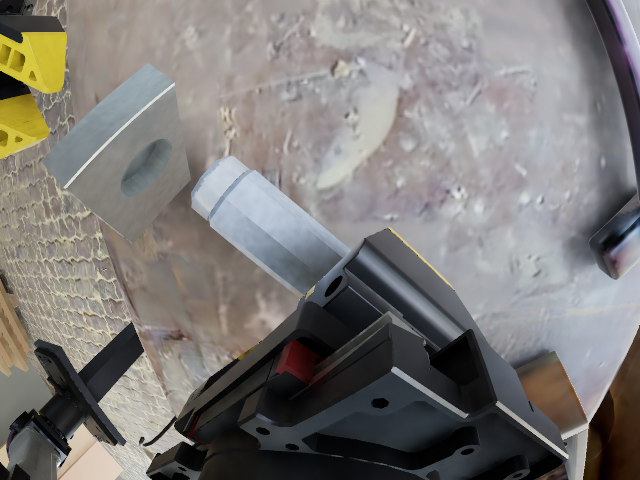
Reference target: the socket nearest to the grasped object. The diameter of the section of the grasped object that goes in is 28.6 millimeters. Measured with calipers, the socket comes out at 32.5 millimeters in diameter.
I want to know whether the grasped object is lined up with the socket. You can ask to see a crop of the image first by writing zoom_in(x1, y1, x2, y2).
zoom_in(60, 0, 350, 290)
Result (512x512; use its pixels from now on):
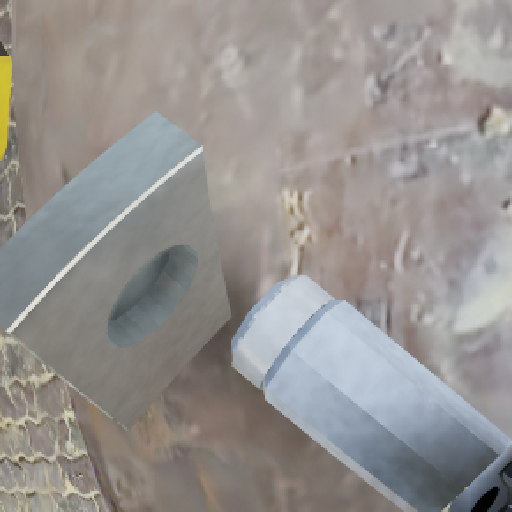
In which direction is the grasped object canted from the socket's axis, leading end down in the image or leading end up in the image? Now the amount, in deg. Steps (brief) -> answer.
Leading end at [261, 314]
50 mm back along its center line: [416, 442]
If it were straight, that would be at [417, 442]
The difference has a component of 0.2 px up in the image
At about 4.07 px/mm, that's 0.2 / 4.07 = 0.0 mm
Its back end leans asin(0.0 / 50) = 0° that way
=> 0°
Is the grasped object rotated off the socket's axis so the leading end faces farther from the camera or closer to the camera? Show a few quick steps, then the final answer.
If it were straight, the grasped object would be seen about 73° from end-on
It's seen about 77° from end-on
Its back end leans 77 - 73 = 4° farther from the camera, so its leading end points closer to the camera
=> closer
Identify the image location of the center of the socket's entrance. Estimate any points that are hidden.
[153, 297]
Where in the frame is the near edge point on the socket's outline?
[129, 280]
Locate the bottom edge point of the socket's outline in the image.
[115, 346]
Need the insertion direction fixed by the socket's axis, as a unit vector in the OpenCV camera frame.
[-0.77, -0.63, -0.10]
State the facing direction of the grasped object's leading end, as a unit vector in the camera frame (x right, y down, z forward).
[-0.76, -0.63, -0.17]
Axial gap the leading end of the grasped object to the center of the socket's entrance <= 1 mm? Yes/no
no
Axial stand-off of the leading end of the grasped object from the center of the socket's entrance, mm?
27.0 mm
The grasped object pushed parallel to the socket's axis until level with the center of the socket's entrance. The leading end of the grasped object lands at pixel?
[188, 252]
